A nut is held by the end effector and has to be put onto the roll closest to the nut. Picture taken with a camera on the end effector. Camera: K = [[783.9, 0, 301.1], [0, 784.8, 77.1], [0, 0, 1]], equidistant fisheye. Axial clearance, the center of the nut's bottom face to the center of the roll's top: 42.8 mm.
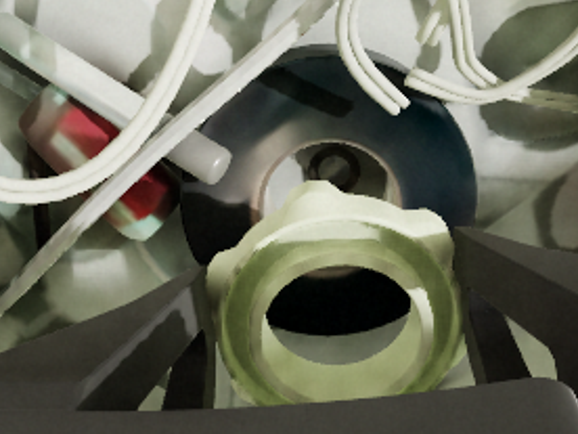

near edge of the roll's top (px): (316, 56)
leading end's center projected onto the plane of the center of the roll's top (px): (331, 225)
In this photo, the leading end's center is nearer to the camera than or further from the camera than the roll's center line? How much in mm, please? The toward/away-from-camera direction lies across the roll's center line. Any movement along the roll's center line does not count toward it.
5.3 mm further
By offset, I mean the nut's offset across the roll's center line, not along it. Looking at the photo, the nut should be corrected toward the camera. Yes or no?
Yes
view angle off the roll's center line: 21°
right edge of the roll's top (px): (480, 190)
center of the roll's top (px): (330, 206)
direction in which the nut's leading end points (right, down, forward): [0.00, -0.20, 0.98]
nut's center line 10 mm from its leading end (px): (340, 326)
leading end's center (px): (337, 302)
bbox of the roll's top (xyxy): [180, 57, 479, 336]
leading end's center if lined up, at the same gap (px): (337, 279)
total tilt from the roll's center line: 0°
